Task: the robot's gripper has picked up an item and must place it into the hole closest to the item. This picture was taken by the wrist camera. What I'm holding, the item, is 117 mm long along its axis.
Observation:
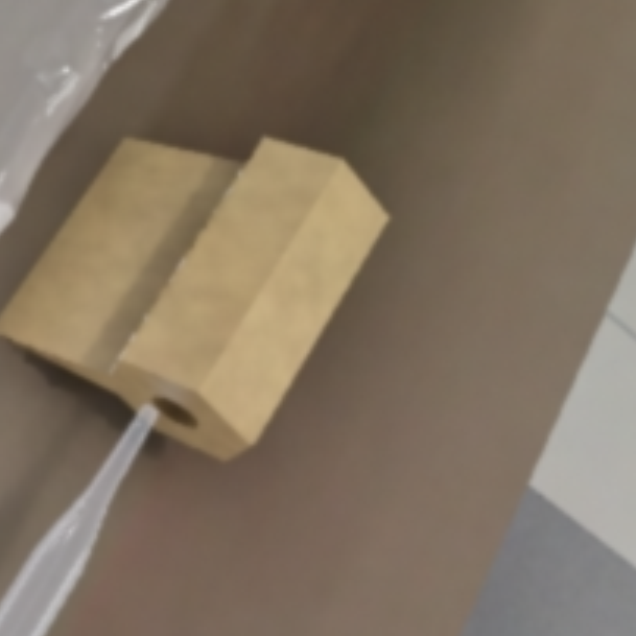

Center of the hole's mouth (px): [175, 412]
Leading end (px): [150, 410]
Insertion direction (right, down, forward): [0.54, -0.79, 0.29]
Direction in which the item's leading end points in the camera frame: [0.52, -0.75, 0.40]
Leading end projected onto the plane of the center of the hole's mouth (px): [154, 404]
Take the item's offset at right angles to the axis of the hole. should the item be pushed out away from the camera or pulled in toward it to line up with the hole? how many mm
pulled in toward the camera, 2.2 mm
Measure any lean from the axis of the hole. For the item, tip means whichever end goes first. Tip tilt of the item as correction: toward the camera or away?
As correction, the tip should be tilted 7° toward the camera.
